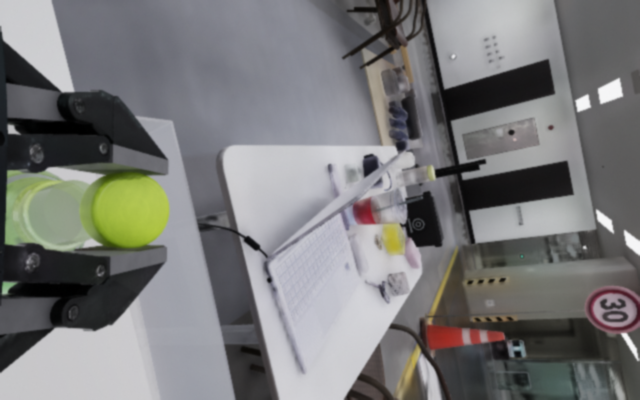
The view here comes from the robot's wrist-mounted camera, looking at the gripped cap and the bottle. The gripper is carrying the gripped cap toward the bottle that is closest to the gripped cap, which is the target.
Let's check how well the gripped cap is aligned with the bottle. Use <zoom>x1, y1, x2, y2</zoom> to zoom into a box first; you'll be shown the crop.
<zoom>0, 90, 180, 270</zoom>
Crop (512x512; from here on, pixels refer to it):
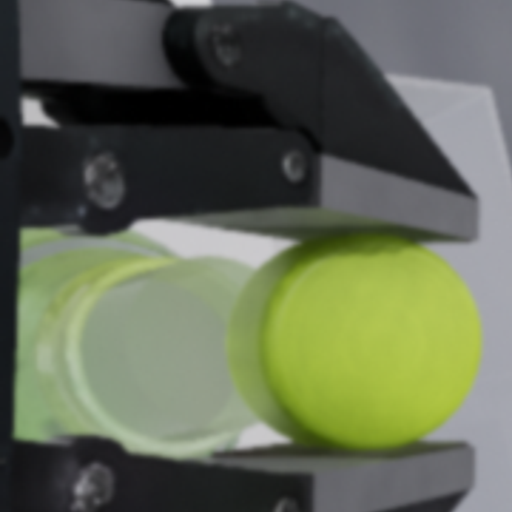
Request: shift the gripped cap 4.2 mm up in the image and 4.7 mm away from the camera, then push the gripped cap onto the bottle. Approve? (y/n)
No. That move goes the wrong way. Tilt the gripped cap's rear end 5° up in the image and 16° away from the camera, pivoting on its leading end. Shift the gripped cap 4.2 mm up in the image and 4.7 mm towards the camera. Then push it straight on.
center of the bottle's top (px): [221, 343]
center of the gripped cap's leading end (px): [344, 342]
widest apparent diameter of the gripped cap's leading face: 224 px
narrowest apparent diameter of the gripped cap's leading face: 212 px
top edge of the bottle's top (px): [192, 256]
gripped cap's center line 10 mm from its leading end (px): [375, 342]
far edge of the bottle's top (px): [302, 324]
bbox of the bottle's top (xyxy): [124, 257, 306, 430]
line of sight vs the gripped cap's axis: 22°
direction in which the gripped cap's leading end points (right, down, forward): [-0.76, 0.02, 0.65]
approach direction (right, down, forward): [-0.88, 0.17, 0.43]
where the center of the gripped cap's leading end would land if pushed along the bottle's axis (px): [260, 363]
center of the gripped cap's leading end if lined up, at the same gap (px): [306, 321]
